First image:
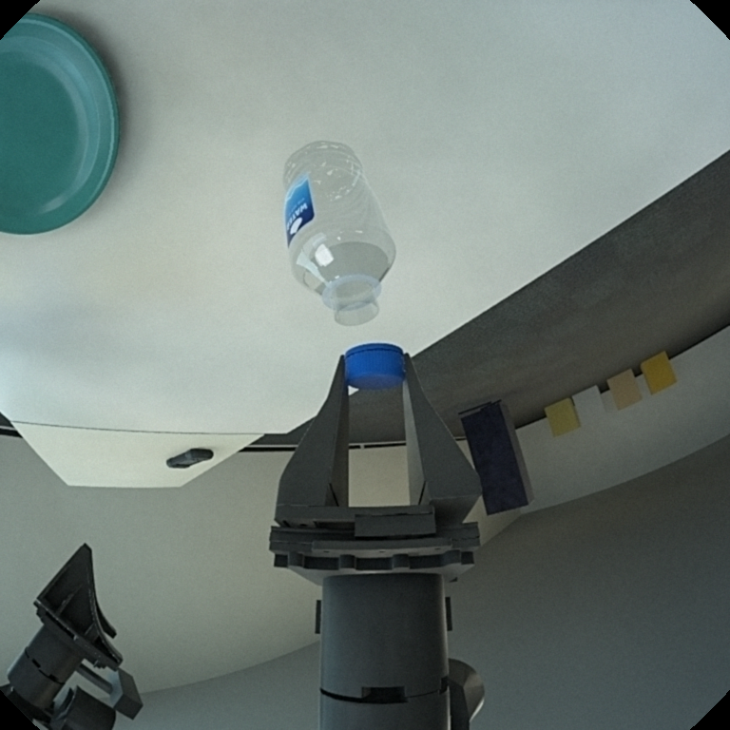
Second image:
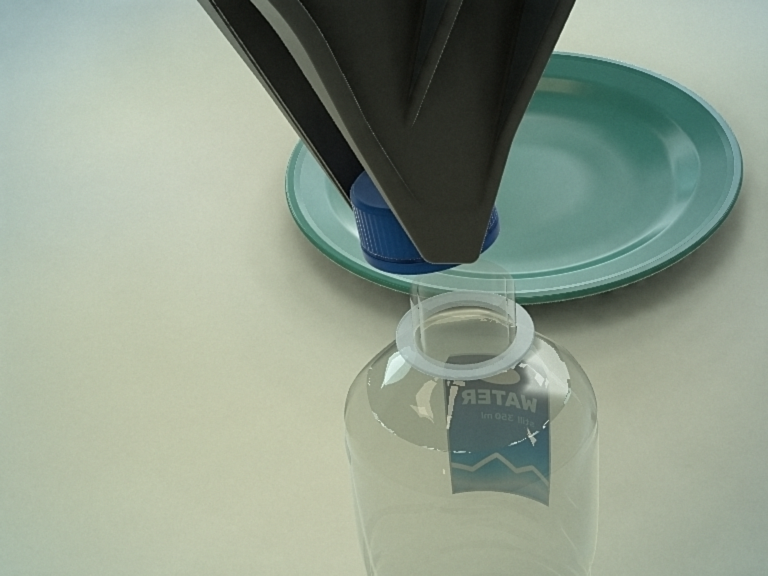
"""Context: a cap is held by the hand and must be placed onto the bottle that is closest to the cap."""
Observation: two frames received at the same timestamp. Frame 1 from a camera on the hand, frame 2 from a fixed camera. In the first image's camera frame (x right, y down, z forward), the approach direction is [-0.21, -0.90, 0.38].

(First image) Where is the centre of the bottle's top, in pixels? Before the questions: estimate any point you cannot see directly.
x=356, y=313
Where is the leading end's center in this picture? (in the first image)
x=374, y=354
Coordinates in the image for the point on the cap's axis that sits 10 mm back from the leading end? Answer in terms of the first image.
x=375, y=372
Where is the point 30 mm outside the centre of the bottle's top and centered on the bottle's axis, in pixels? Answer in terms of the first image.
x=369, y=367
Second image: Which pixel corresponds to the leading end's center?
x=431, y=238
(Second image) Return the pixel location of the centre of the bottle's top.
x=462, y=288
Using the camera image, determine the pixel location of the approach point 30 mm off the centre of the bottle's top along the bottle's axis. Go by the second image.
x=455, y=177
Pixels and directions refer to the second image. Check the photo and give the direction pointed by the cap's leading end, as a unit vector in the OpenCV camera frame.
[0.21, 0.85, 0.49]
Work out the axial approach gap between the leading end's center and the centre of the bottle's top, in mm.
19.9
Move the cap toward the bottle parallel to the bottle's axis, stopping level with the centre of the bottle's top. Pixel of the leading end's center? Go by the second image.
x=436, y=312
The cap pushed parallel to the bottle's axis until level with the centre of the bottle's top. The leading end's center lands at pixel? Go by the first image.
x=365, y=321
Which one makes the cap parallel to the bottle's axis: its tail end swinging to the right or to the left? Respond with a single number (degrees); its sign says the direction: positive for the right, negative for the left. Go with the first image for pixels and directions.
+10
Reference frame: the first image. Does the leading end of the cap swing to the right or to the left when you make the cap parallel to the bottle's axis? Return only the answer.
Left
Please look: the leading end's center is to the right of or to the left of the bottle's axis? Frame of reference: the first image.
Right
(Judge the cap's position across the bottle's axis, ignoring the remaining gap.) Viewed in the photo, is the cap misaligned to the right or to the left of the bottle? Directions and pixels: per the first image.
Right
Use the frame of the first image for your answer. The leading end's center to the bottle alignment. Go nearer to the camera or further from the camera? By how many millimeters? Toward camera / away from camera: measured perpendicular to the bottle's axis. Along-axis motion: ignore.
9.3 mm nearer
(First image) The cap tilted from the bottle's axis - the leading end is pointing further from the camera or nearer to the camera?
Nearer
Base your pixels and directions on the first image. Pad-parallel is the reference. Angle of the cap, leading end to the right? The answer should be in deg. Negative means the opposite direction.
-2
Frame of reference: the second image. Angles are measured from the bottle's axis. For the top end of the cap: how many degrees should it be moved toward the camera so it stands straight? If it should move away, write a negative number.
+7°
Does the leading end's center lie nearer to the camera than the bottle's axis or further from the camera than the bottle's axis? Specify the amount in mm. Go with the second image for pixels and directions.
7.9 mm nearer
